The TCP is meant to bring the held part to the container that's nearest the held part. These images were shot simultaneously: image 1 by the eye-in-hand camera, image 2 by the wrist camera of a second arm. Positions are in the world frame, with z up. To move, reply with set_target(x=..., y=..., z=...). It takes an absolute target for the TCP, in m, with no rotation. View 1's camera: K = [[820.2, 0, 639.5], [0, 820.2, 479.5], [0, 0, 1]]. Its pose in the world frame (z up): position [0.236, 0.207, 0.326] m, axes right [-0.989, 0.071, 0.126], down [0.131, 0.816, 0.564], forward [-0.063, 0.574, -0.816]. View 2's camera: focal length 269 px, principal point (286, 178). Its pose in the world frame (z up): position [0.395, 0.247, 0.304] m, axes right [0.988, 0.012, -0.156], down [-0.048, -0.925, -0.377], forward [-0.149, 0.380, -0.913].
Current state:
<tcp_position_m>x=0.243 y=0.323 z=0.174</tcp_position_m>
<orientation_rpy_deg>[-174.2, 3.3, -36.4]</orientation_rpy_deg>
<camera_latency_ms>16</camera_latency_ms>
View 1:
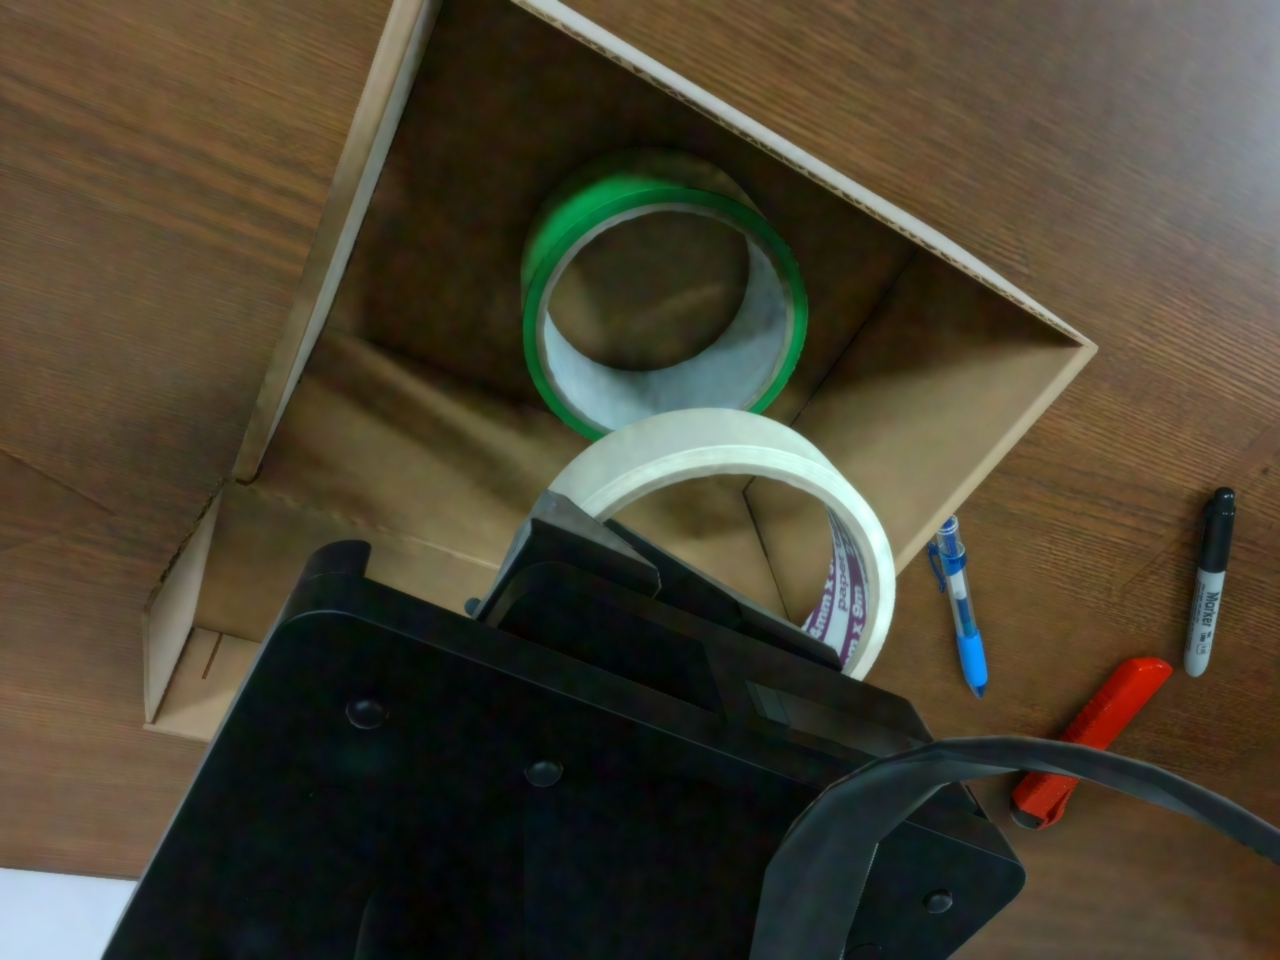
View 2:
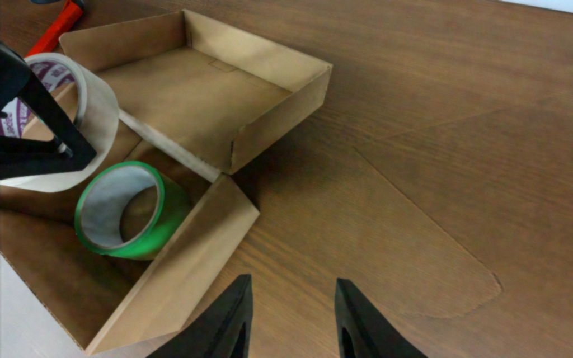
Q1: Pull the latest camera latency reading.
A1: 16 ms
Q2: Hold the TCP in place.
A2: set_target(x=0.243, y=0.323, z=0.174)
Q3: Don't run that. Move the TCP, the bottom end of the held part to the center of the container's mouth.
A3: set_target(x=0.242, y=0.290, z=0.149)
